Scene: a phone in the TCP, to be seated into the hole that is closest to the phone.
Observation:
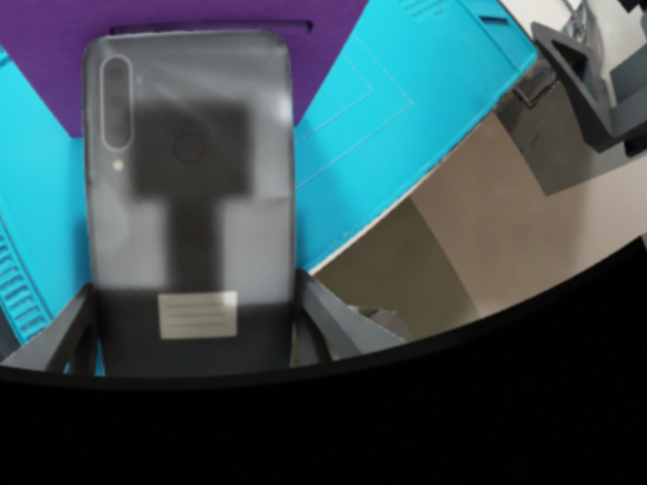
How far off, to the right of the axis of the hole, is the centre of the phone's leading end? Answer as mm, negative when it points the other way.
-10.4
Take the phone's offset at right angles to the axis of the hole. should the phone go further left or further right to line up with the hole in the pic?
further right
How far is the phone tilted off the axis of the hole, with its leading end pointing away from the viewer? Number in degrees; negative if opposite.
-19.5
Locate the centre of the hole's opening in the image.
x=212, y=27
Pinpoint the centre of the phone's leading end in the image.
x=184, y=32
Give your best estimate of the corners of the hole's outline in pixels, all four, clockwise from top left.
x=107, y=26, x=315, y=20, x=309, y=34, x=111, y=41
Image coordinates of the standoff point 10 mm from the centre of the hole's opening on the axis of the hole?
x=215, y=49
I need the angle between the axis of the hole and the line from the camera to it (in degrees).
51.9 degrees
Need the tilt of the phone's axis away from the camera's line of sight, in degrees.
71.9 degrees
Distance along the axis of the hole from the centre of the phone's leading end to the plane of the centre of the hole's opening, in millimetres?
1.6 mm
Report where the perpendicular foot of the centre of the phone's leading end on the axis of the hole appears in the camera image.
x=213, y=31
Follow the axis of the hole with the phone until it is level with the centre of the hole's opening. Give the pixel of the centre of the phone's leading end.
x=184, y=28
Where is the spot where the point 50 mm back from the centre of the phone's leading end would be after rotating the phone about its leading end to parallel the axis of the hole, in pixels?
x=191, y=162
